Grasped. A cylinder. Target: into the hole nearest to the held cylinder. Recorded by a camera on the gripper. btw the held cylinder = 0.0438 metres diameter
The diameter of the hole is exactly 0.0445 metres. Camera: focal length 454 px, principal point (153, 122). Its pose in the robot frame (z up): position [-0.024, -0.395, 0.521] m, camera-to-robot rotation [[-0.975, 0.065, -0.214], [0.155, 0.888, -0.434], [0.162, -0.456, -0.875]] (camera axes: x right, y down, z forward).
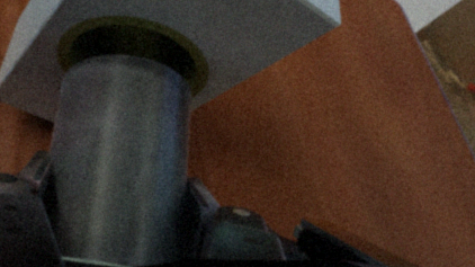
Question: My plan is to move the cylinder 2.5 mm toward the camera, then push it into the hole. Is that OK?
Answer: No. Swing the cylinder's rear end 3° left, pivoting on its leading end. Then make that move, and guide it straight in.
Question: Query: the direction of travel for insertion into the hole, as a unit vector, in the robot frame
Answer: [-0.29, -0.96, 0.00]
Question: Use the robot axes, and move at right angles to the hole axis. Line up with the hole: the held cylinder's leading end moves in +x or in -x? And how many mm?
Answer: -x, 0.1 mm
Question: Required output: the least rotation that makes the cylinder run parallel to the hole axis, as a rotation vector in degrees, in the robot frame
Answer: [0, 0, -3]
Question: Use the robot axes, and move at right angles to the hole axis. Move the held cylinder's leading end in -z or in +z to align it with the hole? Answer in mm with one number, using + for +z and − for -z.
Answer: 2.5
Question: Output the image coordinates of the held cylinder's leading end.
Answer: (127, 93)
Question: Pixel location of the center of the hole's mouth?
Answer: (132, 68)
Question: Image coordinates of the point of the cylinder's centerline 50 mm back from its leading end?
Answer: (109, 240)
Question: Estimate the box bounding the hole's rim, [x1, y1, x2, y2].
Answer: [68, 24, 196, 102]
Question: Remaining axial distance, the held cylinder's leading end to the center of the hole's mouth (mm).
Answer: 8.6 mm
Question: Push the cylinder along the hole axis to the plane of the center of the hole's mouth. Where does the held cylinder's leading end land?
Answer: (131, 72)
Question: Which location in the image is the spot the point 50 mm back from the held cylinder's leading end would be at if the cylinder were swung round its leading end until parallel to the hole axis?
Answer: (99, 238)
